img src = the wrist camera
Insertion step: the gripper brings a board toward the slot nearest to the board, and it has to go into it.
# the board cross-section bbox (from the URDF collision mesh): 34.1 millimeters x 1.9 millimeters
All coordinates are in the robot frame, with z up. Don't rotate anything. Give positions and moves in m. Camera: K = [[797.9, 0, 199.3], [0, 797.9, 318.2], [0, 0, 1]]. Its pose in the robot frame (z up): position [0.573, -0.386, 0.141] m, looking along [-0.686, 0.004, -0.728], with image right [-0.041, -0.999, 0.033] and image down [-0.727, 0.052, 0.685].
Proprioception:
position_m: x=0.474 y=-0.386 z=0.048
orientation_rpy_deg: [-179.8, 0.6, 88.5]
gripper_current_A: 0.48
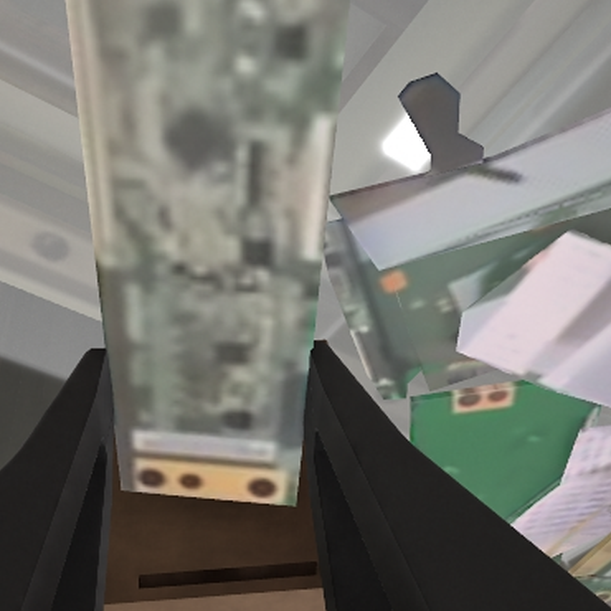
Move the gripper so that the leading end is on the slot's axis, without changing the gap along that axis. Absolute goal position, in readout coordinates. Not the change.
x=0.474 y=-0.388 z=0.059
